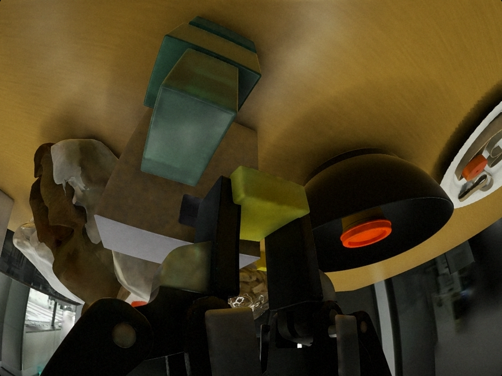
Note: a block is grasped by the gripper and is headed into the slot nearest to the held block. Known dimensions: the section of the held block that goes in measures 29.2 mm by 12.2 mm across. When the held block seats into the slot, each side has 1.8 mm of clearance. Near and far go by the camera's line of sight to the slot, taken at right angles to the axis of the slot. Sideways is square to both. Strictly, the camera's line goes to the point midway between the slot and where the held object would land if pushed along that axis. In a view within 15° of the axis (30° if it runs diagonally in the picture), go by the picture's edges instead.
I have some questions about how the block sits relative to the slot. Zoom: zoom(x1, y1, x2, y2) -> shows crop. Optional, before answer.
zoom(130, 130, 310, 310)
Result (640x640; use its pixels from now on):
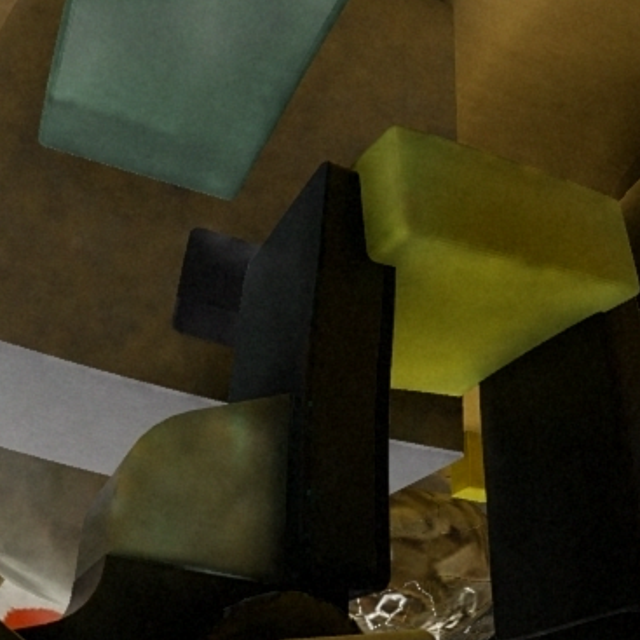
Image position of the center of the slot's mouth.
[302, 309]
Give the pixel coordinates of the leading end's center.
[359, 343]
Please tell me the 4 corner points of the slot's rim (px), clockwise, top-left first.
[192, 222], [415, 289], [413, 391], [169, 330]
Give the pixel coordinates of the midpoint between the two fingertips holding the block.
[434, 267]
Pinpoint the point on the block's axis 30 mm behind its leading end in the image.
[510, 224]
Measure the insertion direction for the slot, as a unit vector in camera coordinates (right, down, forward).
[-0.49, 0.53, 0.70]
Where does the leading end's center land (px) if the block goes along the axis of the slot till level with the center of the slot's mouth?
[343, 357]
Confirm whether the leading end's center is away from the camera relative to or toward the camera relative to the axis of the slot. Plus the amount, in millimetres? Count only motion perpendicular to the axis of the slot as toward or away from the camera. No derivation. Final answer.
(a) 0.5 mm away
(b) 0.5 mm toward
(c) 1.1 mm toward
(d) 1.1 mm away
c
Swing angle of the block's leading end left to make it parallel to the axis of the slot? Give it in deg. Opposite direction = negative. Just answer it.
-3
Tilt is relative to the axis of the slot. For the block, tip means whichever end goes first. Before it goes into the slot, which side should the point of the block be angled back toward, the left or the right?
It should be angled back toward the right.
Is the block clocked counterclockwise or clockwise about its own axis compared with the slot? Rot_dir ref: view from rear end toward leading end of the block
Counterclockwise
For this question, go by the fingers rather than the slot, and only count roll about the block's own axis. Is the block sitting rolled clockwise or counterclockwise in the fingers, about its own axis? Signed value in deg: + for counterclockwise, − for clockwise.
7
